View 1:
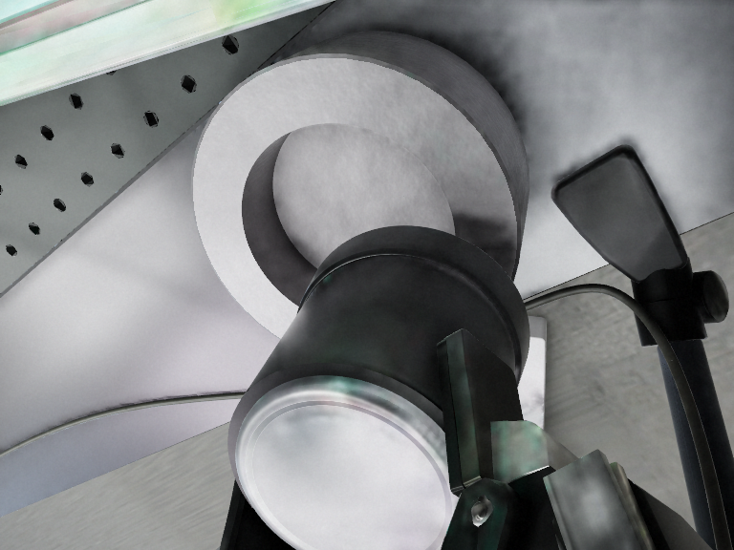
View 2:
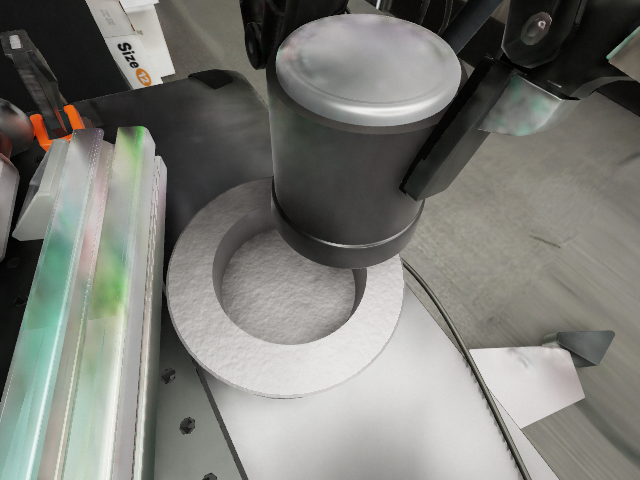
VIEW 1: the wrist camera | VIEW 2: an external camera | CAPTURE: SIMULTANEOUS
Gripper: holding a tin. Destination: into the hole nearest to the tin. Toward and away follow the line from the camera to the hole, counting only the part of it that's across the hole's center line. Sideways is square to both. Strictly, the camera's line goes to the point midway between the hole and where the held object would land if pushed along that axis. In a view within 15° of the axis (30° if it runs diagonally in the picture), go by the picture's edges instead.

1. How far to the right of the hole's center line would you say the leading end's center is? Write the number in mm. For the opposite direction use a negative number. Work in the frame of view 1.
36.3

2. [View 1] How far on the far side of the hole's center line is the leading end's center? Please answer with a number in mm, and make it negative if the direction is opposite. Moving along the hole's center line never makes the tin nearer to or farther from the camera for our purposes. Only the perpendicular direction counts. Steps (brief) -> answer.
View 1: leading end at (412, 331), hole at (344, 234)
View 2: leading end at (344, 203), hole at (292, 264)
Let g be the gap along the axis, d the offset away from view 1's camera, and s the offset to the right in view 1
s ≈ 36.3 mm
In view 1 it looks 12.4 mm out along the axis: 0.54 g + 0.83 d - 0.14 s = 12.4
In view 2 it looks 33.6 mm out along the axis: 0.41 g - 0.4 d + 0.82 s = 33.6
Solving: g = 18.3 mm, d = 9.2 mm
So: 9.2

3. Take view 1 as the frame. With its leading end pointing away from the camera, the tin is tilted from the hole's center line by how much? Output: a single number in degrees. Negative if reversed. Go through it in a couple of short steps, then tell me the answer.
Leading end at (412, 331)
50 mm back along its center line: (373, 427)
If it were straight, that would be at (370, 441)
The difference has a component of 13.1 px nearer to the camera
At about 2.67 px/mm, that's 13.1 / 2.67 = 4.9 mm
Its tail end leans asin(4.9 / 50) = 6° that way, so its leading end points further from the camera
So: 6
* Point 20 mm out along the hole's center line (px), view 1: (324, 261)
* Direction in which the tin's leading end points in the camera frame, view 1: [0.27, -0.41, 0.87]
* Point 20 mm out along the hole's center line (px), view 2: (293, 246)
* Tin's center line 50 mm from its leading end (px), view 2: (357, 117)
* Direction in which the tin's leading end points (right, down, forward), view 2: [-0.02, 0.51, 0.86]
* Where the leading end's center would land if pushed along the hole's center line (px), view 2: (338, 222)
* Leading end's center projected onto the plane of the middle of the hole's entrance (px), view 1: (424, 302)
